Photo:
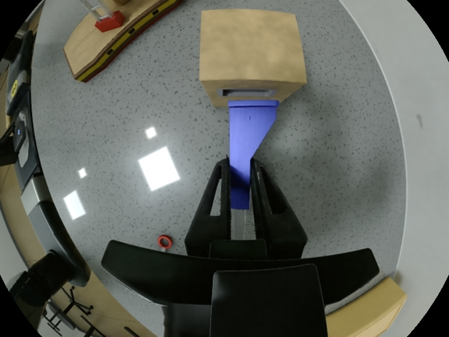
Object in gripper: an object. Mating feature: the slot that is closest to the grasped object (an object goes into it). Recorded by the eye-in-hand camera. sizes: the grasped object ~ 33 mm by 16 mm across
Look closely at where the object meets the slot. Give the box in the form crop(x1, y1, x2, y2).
crop(150, 80, 370, 300)
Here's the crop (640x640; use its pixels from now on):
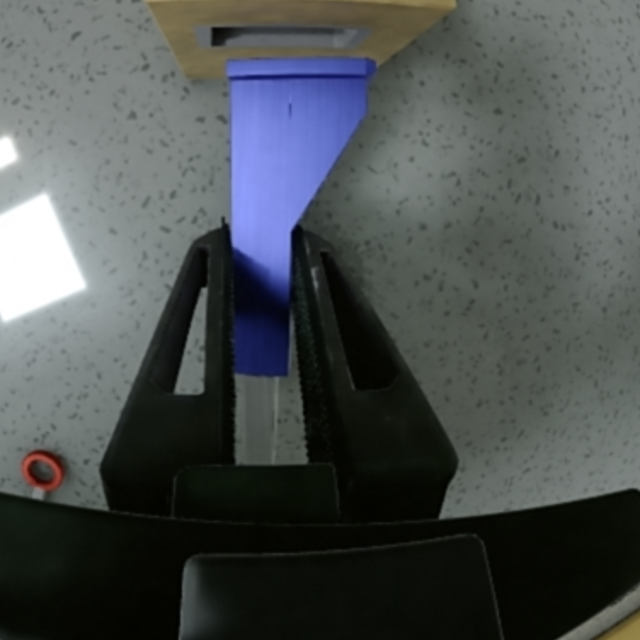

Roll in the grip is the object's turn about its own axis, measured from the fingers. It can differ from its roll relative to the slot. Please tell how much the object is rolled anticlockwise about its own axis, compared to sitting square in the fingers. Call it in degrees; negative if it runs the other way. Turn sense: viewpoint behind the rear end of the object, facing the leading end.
+11

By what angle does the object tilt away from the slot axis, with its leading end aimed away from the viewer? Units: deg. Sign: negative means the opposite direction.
0

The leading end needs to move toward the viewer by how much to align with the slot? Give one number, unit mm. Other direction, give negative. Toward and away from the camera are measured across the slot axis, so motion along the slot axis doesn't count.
-1.2

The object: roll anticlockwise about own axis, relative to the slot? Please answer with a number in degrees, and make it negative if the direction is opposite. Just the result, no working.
+11

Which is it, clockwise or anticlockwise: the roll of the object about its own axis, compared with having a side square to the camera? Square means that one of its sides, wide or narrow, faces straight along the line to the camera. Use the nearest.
Anticlockwise
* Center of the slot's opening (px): [281, 36]
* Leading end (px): [302, 64]
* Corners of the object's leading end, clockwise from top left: [225, 59], [376, 57], [370, 71], [238, 73]
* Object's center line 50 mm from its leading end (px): [302, 277]
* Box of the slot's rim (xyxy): [207, 27, 359, 47]
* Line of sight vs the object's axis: 77 deg
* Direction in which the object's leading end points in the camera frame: [-0.01, -0.99, -0.16]
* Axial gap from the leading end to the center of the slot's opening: 7.3 mm
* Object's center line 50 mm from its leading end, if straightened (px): [304, 278]
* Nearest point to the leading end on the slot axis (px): [282, 66]
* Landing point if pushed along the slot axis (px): [301, 35]
